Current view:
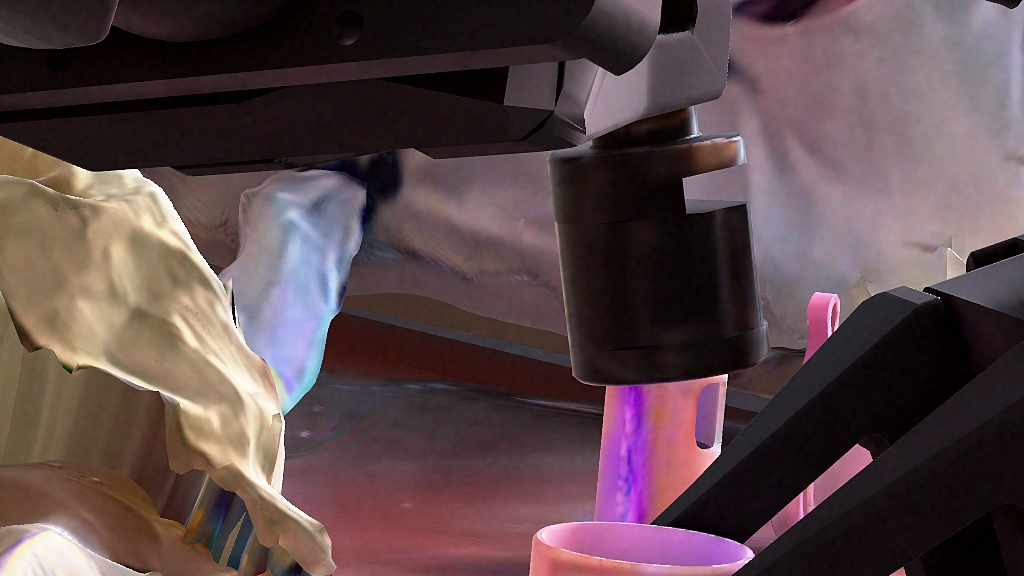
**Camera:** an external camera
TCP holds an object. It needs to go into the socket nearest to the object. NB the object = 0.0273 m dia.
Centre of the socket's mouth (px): (644, 544)
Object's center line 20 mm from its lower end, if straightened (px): (685, 224)
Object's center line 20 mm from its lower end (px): (655, 224)
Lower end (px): (672, 368)

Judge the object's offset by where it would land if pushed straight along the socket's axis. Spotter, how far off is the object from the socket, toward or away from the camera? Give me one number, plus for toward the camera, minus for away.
-1 mm

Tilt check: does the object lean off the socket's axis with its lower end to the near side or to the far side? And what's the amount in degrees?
1° to the far side

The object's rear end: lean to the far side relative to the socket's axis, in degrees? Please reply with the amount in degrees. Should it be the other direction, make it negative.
-1
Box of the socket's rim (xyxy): [545, 524, 744, 565]

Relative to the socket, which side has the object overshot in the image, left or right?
Right

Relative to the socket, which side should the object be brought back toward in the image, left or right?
Left
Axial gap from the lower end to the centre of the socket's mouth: 24 mm
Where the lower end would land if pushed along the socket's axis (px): (655, 543)

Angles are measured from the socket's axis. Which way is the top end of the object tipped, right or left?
It's tipped left.
